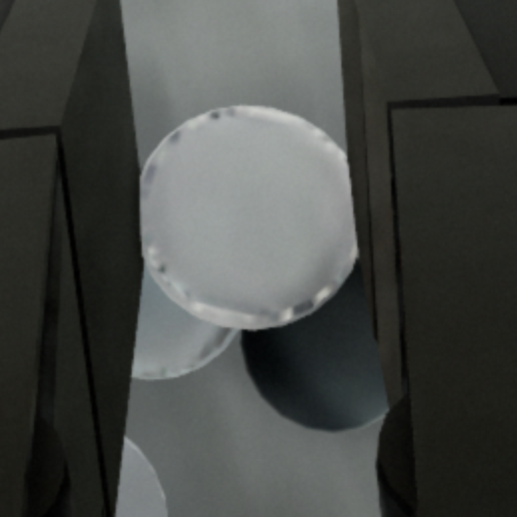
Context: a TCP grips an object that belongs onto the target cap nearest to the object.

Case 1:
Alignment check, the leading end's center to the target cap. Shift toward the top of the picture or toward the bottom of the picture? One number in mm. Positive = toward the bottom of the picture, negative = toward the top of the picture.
5.3

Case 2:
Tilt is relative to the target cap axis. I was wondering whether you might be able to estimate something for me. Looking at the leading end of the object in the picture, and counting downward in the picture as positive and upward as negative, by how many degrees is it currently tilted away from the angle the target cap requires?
+23°

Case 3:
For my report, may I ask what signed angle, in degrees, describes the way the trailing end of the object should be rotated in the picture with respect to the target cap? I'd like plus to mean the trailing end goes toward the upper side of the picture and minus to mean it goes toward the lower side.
-23°

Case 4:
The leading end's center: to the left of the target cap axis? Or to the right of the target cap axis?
right

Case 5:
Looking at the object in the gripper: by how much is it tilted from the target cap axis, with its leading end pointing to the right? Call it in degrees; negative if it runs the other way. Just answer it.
-3

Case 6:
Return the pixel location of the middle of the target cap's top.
[148, 272]

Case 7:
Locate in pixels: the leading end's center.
[248, 217]

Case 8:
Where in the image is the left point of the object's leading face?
[134, 214]

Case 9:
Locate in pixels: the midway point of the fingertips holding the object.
[237, 91]

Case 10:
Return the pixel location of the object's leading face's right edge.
[363, 220]

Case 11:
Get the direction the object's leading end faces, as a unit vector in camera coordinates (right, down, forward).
[0.08, 0.54, 0.84]

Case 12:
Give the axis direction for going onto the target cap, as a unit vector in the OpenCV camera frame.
[0.15, 0.16, 0.98]

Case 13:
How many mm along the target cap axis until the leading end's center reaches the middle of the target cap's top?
Can't tell exactly from nearly end-on: probably 0 to 12 mm. A side view would help.

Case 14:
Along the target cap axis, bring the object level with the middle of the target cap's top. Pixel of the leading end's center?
[255, 214]

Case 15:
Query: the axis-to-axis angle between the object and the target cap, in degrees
24°
